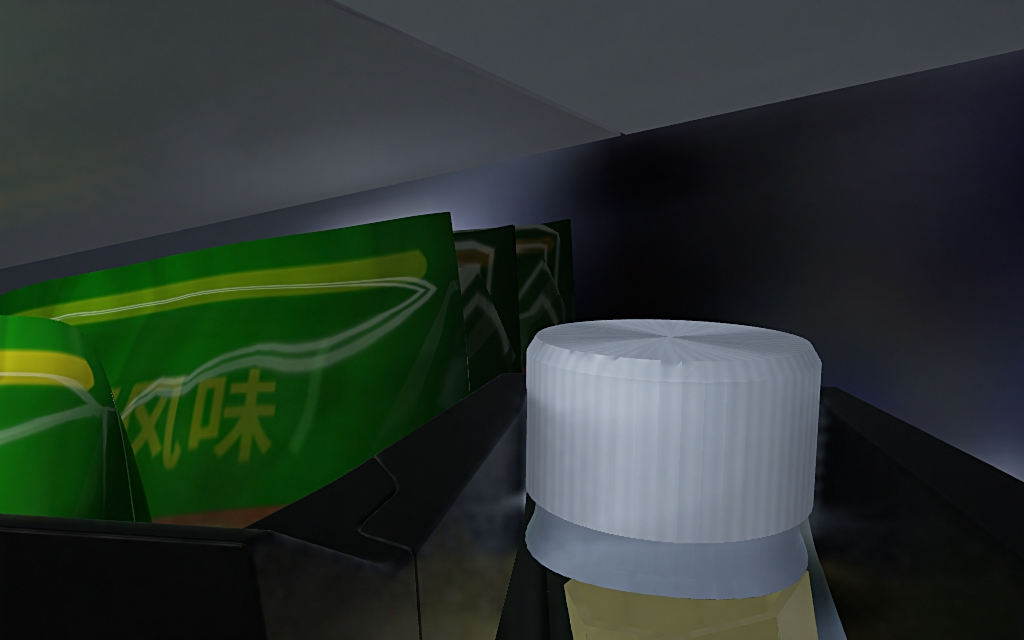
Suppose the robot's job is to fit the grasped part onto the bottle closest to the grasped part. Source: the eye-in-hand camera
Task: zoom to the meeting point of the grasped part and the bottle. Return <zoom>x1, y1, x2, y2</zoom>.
<zoom>520, 160, 1000, 640</zoom>
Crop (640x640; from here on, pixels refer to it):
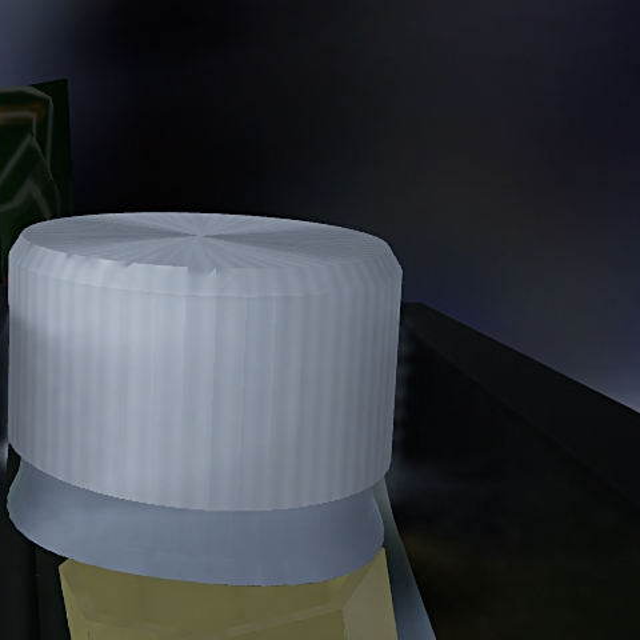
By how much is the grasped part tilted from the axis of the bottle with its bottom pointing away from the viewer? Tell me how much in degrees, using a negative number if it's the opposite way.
+1
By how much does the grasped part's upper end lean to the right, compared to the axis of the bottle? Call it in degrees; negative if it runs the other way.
+11
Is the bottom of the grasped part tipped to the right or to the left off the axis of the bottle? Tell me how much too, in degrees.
left, 11°
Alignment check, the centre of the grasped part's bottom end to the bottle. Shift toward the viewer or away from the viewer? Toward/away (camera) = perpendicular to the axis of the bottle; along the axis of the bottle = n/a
toward
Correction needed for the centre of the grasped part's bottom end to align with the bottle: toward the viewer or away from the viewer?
toward
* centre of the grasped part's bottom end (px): (190, 496)
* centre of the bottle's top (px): (214, 557)
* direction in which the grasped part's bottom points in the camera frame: [-0.01, 0.99, 0.13]
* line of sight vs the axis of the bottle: 65°
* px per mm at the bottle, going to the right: 10.4
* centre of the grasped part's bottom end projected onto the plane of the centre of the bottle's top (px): (198, 548)
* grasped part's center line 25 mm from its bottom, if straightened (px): (150, 252)
